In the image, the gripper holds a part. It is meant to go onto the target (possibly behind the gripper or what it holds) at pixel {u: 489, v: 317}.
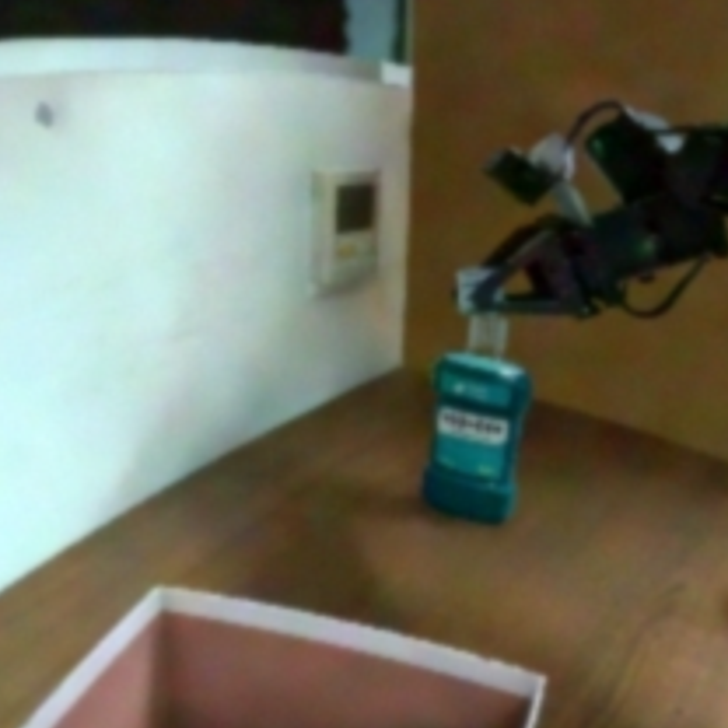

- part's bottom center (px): x=482, y=312
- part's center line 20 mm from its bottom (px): x=480, y=287
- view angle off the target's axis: 78°
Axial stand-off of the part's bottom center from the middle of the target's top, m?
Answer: Unclear at this size: about 0.0000 to 0.0680 m. A closer look would help.
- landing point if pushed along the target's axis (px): x=482, y=316
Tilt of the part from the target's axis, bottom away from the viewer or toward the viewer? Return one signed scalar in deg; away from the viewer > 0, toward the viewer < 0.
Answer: -1
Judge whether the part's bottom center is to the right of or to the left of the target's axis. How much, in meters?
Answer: Hard to tell from this view: probably between 0.0080 m left and 0.0030 m right. A closer look or another angle would help.
